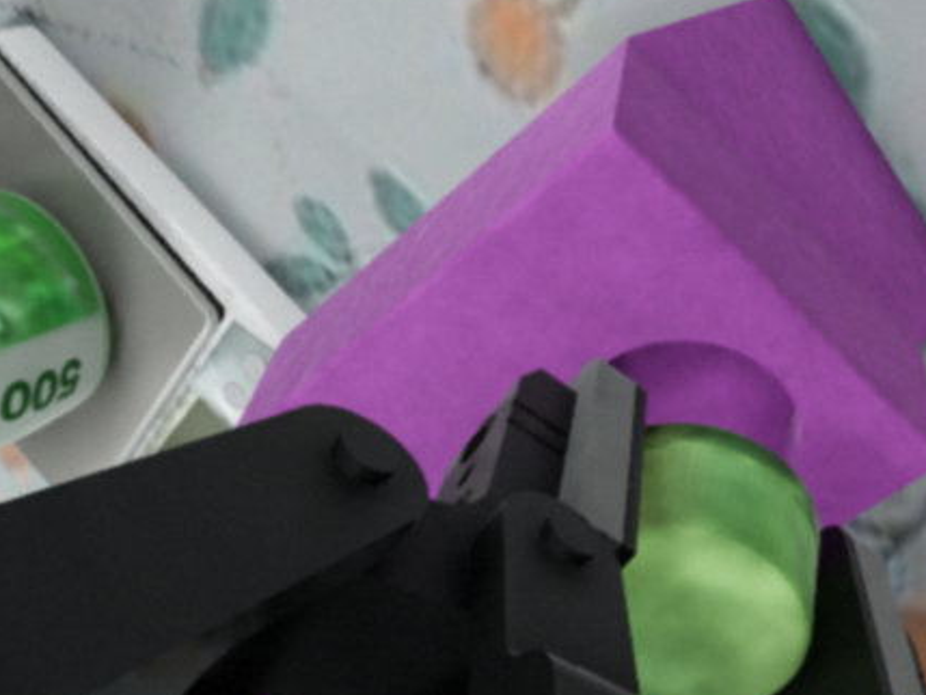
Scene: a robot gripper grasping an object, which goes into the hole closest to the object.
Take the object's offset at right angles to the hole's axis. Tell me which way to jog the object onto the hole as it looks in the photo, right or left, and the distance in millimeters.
Left, 1.3 millimeters
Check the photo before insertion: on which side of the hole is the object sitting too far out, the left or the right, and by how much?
The right, 1.3 mm
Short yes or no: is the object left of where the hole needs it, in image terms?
No
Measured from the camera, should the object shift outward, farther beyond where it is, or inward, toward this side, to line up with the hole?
Outward
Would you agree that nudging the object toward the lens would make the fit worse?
Yes
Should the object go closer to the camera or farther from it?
Farther
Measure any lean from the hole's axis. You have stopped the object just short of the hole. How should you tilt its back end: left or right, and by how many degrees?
Right, 6°
